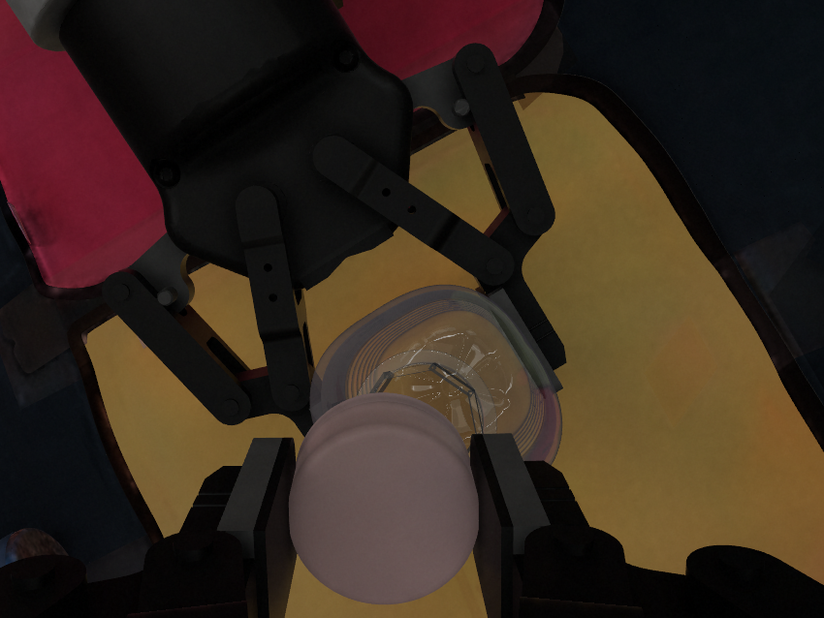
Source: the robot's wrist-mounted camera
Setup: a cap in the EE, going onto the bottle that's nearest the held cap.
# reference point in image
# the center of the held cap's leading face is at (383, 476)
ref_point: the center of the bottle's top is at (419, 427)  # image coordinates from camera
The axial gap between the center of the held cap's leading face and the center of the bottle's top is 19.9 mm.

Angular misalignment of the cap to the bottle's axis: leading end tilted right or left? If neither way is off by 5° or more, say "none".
left
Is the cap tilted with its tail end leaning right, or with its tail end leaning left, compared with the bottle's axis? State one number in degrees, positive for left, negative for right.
-7
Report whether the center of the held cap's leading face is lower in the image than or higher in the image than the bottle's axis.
lower
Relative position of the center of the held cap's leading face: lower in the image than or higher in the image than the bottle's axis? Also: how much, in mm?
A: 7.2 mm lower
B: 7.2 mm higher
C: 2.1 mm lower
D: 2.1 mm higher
A
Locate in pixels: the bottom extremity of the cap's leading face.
(383, 558)
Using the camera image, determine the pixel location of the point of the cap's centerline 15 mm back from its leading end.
(383, 513)
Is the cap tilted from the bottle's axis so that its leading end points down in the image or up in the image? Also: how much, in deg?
up, 16°
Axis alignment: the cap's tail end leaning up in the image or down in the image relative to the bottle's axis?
down
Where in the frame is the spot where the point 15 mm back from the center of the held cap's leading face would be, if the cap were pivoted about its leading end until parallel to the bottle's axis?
(372, 488)
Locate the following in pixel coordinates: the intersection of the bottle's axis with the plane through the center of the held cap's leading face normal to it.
(410, 436)
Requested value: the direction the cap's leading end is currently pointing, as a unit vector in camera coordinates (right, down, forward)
[0.02, -0.18, 0.98]
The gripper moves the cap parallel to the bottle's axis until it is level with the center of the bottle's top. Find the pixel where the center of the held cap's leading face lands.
(394, 463)
